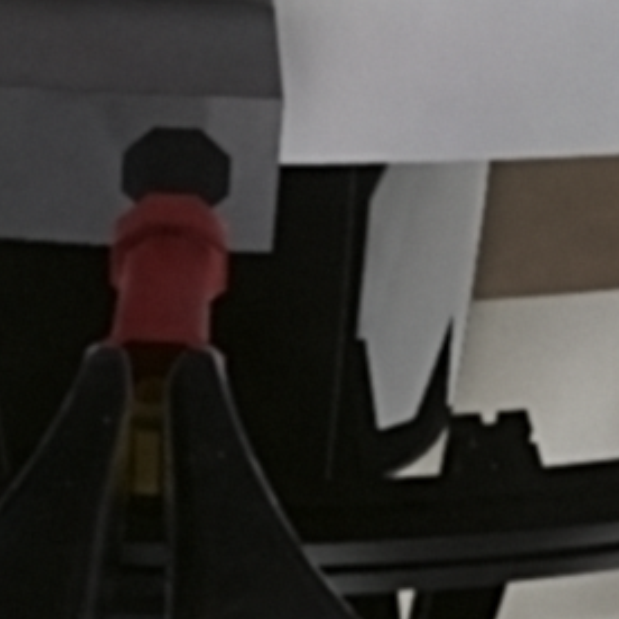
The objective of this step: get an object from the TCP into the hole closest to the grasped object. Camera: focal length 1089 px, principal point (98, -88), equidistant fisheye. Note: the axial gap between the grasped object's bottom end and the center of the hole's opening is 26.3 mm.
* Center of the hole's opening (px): (175, 174)
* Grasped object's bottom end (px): (171, 237)
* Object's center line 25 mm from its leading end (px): (162, 327)
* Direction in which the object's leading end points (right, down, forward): [0.12, -0.29, 0.95]
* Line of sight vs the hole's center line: 32 deg
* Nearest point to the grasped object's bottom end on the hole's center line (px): (168, 253)
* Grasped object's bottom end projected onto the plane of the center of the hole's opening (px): (178, 159)

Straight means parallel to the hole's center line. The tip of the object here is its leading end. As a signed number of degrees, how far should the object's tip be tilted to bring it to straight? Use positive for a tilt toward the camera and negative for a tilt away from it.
+2°

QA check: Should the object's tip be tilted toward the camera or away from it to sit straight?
The tip should be tilted 2° toward the camera.

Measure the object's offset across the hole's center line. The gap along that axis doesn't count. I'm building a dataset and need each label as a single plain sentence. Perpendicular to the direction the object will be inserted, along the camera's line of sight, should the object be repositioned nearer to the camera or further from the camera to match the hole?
It should be repositioned further from the camera.

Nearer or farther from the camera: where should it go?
farther
